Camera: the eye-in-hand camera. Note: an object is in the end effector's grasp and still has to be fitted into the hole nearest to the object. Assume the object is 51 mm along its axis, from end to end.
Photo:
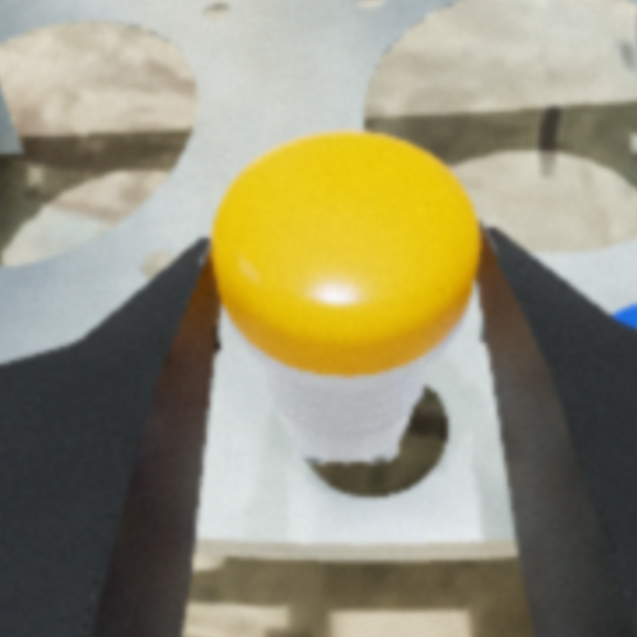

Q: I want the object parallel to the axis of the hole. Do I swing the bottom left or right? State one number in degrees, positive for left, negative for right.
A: -8
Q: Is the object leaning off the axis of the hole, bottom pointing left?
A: Yes
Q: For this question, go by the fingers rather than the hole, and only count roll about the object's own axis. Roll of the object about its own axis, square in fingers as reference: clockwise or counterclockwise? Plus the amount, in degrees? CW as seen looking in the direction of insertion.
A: 0°
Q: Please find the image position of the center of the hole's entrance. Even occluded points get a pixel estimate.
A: (374, 429)
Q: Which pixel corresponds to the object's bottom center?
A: (345, 431)
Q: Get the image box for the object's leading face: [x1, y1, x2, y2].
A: [296, 396, 396, 467]
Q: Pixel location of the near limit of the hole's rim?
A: (394, 495)
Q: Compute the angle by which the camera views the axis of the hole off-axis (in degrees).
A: 23
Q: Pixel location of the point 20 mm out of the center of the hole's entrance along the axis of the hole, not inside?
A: (358, 369)
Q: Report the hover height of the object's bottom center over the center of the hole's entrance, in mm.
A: 2
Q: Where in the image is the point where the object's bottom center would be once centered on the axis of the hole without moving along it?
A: (372, 423)
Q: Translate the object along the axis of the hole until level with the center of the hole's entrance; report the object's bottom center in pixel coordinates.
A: (347, 437)
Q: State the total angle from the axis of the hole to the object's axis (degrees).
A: 8
